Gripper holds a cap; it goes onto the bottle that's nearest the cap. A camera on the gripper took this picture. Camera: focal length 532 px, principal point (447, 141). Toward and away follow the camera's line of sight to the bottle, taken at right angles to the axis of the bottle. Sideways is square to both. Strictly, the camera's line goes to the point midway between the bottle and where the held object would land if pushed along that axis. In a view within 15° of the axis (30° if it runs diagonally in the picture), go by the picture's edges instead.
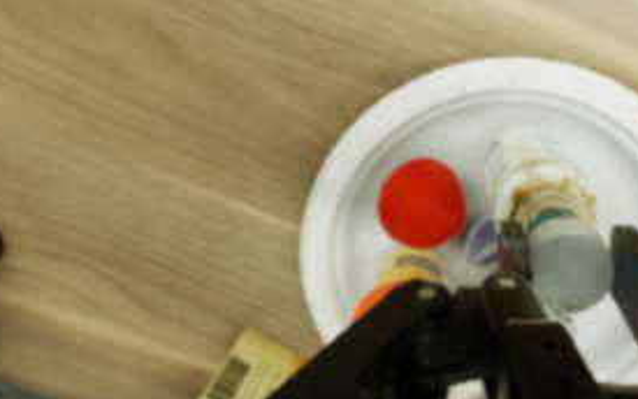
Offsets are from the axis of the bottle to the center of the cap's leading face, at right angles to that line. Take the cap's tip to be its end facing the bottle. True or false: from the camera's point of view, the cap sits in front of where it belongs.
True
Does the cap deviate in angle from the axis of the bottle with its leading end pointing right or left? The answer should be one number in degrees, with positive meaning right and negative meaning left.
0
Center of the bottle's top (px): (554, 233)
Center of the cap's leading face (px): (563, 256)
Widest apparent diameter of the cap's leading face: 86 px
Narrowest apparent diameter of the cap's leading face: 78 px
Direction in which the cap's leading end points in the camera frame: [0.02, -0.24, 0.97]
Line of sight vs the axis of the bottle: 26°
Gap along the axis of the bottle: 25 mm
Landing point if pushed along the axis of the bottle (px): (549, 225)
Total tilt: 1°
